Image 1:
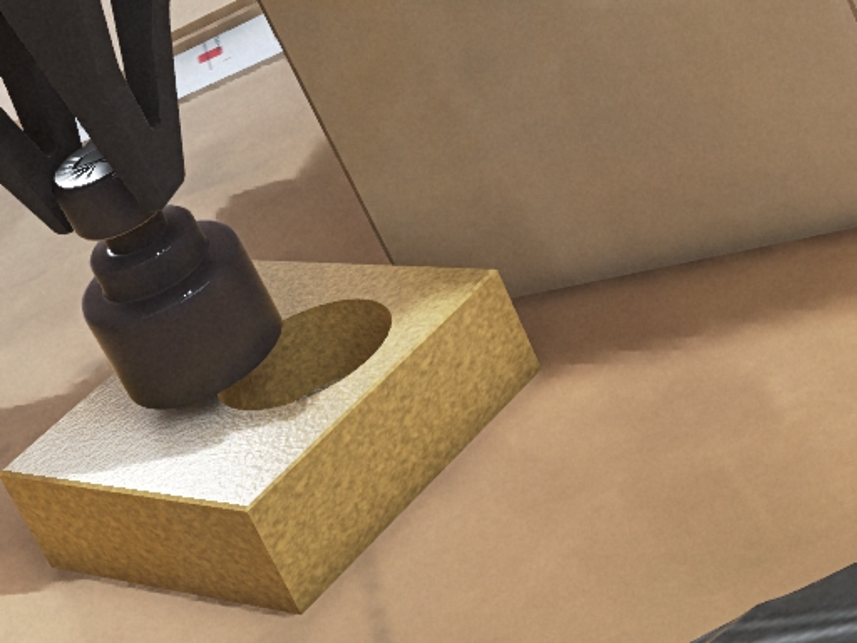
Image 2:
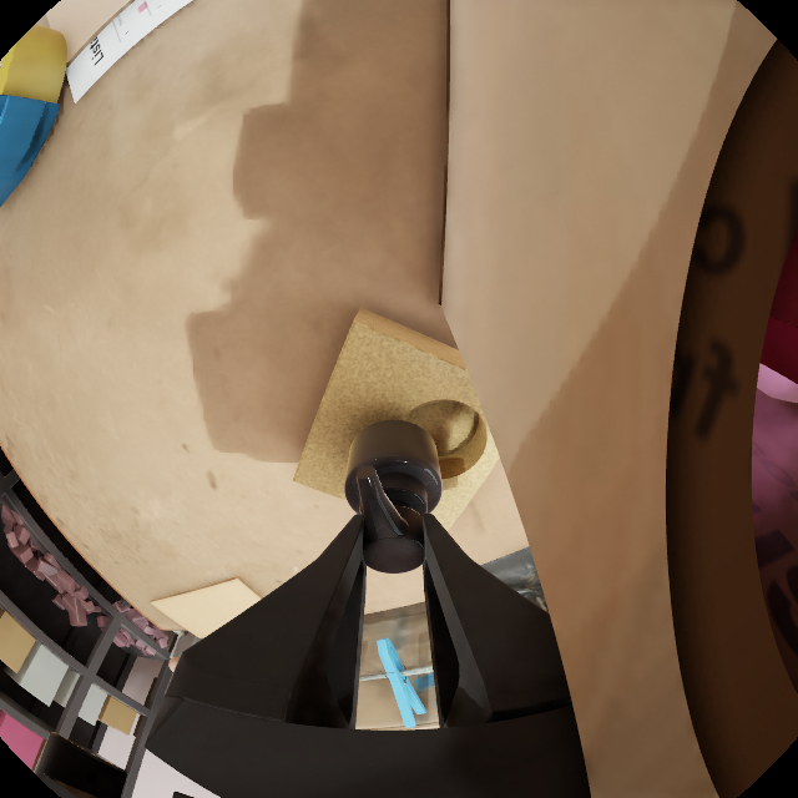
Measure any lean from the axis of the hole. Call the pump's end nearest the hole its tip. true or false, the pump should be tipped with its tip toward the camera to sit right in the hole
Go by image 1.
true
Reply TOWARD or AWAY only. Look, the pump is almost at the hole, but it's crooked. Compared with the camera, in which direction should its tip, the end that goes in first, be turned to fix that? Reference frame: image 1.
TOWARD
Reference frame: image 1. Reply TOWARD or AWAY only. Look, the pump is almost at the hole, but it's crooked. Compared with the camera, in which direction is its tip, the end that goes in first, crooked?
AWAY
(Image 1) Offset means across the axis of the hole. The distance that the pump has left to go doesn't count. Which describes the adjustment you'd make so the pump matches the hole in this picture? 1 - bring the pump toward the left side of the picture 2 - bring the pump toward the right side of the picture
2
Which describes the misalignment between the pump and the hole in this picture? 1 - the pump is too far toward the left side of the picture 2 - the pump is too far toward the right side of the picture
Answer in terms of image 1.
1
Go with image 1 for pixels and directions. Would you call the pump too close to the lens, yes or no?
No
